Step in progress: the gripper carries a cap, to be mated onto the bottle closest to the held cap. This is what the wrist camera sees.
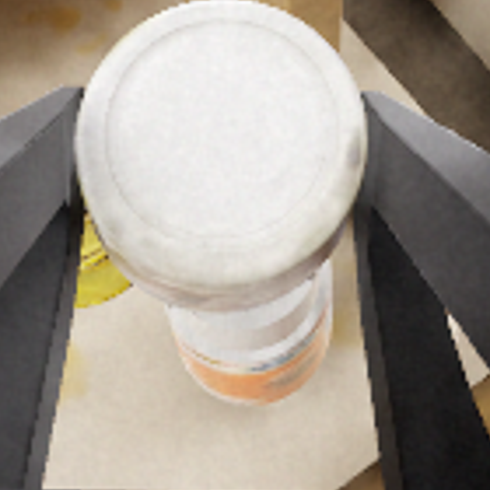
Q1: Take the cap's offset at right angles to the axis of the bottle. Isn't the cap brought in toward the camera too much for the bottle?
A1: Yes

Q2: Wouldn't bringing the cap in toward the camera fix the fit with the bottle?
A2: No

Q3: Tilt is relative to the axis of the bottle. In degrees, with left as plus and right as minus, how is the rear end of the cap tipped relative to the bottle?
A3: -4°

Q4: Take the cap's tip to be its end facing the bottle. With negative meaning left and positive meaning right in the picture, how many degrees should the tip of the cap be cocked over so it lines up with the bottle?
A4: 4°

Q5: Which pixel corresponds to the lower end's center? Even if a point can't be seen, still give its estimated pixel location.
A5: (220, 170)

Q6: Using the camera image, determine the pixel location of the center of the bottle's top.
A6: (242, 248)

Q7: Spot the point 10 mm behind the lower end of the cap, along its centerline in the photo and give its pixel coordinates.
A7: (221, 140)

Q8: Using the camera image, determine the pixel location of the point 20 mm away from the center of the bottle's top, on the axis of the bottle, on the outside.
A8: (233, 197)

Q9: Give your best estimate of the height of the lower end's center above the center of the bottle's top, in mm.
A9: 44.1

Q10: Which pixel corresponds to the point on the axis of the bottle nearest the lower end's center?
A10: (219, 117)

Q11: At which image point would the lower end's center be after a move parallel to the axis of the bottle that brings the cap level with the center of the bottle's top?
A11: (243, 292)

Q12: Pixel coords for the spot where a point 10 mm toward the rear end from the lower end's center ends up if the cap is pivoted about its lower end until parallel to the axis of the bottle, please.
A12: (212, 131)
